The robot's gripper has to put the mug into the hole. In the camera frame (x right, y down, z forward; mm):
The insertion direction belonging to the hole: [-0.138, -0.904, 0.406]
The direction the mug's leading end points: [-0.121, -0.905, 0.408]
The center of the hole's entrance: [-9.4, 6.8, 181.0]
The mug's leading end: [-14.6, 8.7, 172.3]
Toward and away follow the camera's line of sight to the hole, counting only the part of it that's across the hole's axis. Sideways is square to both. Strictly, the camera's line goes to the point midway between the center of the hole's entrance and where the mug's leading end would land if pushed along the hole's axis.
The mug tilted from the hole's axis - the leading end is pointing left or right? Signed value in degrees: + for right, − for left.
+1

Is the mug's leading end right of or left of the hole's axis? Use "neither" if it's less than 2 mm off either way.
left

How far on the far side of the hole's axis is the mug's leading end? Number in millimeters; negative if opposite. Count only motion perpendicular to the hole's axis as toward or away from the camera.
-7.0
